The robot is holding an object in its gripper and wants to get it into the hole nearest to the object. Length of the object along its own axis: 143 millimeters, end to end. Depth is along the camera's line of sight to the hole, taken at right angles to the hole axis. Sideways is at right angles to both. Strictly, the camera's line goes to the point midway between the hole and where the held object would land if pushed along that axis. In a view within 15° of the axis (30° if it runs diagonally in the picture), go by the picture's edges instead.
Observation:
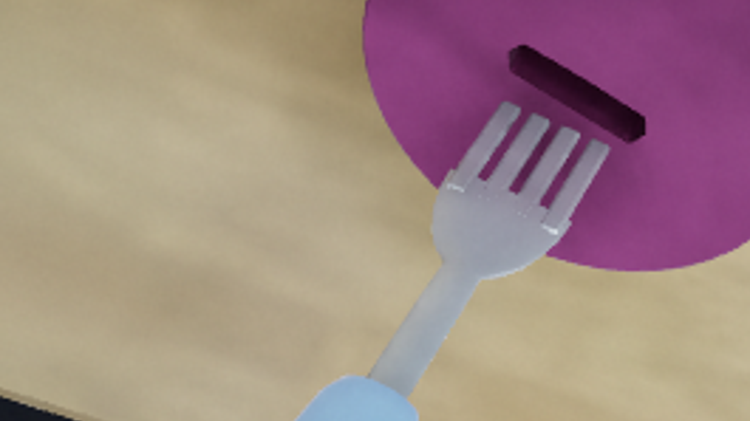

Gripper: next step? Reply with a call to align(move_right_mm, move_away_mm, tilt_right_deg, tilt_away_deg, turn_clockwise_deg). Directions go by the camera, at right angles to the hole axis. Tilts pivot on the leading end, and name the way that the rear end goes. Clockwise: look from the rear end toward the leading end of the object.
align(0.4, -5.1, 2, -5, 0)

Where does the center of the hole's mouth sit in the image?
(576, 93)

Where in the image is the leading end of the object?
(556, 124)

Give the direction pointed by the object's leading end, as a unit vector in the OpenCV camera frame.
[0.43, -0.60, 0.67]

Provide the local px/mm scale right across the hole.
6.9

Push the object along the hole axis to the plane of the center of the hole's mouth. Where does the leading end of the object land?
(561, 114)

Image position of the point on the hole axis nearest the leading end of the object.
(571, 102)
